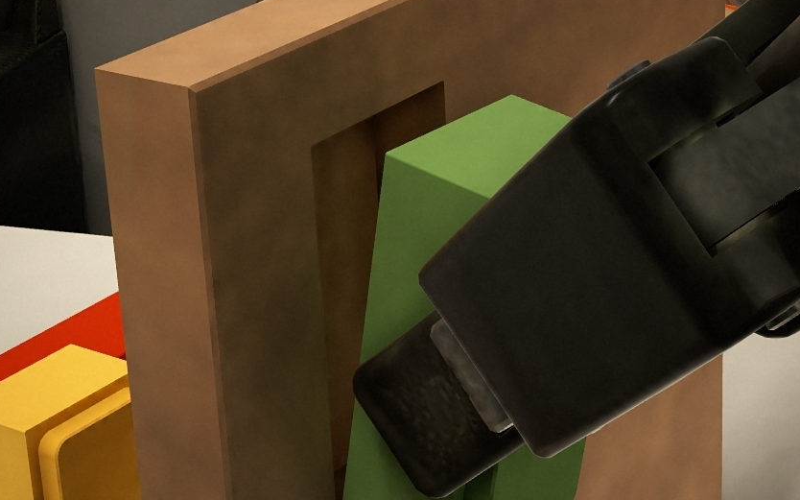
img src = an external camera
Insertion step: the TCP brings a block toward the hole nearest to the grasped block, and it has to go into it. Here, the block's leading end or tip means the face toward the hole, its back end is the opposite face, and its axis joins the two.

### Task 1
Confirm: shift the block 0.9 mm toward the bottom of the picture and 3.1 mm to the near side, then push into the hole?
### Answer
No. That move goes the wrong way. Tilt the block's back end 9.2° toward the top of the picture and 4.7° to the near side, pivoting on its leading end. Move the block 0.9 mm toward the bottom of the picture and 3.1 mm to the far side. Then push it straight in.
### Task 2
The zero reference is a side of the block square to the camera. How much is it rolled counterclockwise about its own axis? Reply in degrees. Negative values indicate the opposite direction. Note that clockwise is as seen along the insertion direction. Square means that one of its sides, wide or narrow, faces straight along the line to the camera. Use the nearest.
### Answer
33.4
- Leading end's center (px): (424, 314)
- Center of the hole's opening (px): (391, 311)
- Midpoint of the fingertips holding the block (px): (470, 394)
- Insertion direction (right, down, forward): [-0.80, -0.18, 0.57]
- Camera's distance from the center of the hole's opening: 31.8 cm
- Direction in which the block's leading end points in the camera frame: [-0.79, -0.35, 0.51]
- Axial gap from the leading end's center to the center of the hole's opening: 8.0 mm
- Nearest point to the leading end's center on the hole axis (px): (434, 322)
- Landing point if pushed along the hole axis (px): (381, 302)
